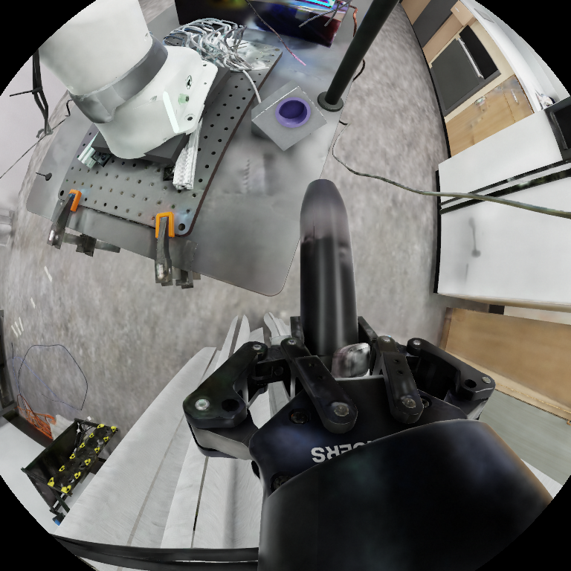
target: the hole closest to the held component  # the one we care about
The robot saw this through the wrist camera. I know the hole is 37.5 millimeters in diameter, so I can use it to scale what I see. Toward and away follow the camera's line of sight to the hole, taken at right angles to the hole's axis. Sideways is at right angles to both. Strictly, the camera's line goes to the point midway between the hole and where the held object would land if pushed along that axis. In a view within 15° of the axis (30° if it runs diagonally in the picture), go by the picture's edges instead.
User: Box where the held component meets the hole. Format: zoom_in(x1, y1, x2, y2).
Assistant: zoom_in(170, 30, 490, 350)
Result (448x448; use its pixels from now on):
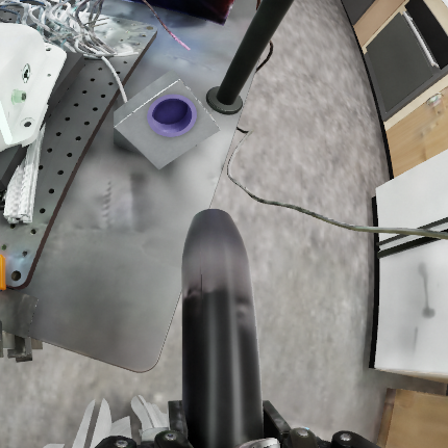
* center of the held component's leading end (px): [211, 220]
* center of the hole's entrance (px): [172, 116]
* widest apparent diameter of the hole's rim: 40 px
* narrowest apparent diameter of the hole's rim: 34 px
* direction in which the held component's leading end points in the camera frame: [0.02, -0.96, 0.29]
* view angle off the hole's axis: 22.0 deg
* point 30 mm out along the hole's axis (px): [176, 127]
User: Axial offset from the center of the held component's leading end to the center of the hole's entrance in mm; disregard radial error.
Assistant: Can't tell exactly from this far: probably 146 to 180 mm. A closer look would settle it.
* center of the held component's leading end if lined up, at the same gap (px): [206, 205]
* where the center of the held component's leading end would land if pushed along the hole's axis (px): [176, 126]
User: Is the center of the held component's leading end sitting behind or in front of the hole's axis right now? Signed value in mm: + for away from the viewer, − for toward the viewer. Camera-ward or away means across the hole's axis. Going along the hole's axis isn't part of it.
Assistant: +13
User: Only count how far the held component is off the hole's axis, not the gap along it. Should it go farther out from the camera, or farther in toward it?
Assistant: Farther in toward the camera, 13 mm.
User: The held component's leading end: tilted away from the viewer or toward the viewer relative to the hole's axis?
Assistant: toward
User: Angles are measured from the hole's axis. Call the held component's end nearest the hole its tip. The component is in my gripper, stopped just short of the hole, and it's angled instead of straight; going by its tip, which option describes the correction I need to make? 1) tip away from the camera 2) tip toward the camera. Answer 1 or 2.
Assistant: 1
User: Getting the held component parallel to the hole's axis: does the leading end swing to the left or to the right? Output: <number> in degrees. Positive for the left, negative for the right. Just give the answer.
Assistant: +10.5
